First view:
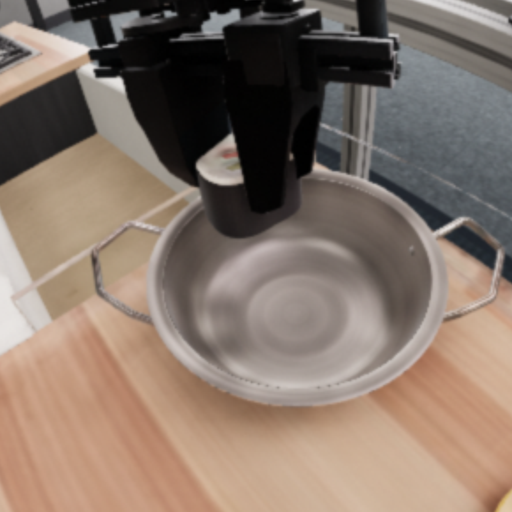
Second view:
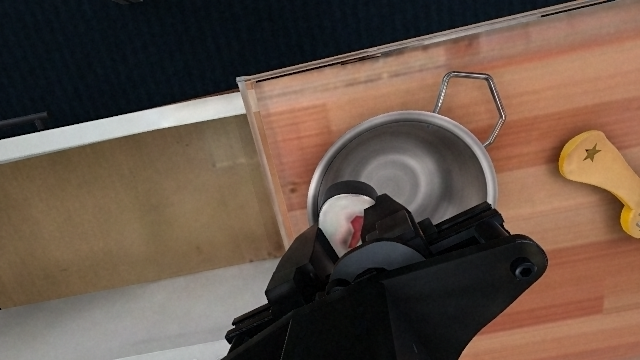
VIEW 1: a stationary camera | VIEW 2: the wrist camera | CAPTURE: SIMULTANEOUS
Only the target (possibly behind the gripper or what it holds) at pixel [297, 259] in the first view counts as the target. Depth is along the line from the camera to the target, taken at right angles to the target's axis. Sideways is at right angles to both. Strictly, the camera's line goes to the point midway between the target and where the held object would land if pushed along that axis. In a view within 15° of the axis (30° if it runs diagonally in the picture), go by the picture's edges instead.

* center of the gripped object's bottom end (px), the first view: (254, 208)
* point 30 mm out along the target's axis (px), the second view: (421, 234)
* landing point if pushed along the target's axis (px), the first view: (254, 215)

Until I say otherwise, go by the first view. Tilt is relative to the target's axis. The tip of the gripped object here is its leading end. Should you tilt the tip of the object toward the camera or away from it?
away

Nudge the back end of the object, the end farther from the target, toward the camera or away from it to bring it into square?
Toward the camera

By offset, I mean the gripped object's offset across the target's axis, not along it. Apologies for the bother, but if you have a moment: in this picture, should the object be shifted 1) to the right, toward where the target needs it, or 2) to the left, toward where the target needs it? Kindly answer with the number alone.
1
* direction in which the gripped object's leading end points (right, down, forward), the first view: [0.23, 0.76, 0.60]

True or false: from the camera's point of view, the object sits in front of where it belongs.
False

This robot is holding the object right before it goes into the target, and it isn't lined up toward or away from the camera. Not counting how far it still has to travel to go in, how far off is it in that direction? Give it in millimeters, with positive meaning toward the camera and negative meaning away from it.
-21 mm
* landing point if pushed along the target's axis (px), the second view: (351, 210)
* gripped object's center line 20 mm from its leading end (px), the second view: (352, 230)

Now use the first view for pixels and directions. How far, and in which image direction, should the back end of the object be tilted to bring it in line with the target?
2° to the right

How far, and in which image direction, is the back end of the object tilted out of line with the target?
2° to the left
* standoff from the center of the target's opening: 3 mm
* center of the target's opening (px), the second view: (401, 206)
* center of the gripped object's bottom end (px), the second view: (352, 212)
